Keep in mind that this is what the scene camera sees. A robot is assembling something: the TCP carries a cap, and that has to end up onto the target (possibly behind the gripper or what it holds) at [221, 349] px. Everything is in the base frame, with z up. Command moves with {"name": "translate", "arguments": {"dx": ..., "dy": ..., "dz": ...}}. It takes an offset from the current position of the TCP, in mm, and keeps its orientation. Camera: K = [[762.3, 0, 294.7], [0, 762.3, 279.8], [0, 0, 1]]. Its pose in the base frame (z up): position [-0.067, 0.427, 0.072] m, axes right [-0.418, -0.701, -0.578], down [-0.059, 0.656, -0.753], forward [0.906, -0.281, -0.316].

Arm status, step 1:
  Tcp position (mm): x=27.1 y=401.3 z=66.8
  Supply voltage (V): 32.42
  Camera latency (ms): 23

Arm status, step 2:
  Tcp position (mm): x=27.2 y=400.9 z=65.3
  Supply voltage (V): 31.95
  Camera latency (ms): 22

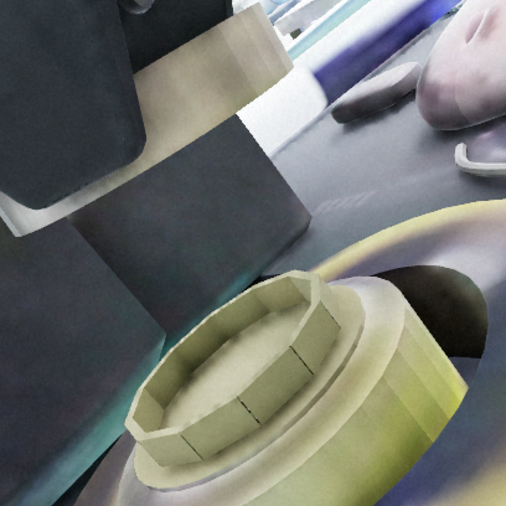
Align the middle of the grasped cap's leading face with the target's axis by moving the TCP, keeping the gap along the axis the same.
{"name": "translate", "arguments": {"dx": 6.2, "dy": 8.9, "dz": 0.0}}
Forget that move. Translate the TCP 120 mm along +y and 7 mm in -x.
{"name": "translate", "arguments": {"dx": -7.0, "dy": 120.0, "dz": 0.0}}
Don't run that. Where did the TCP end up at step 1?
x=27.1 y=401.3 z=66.8
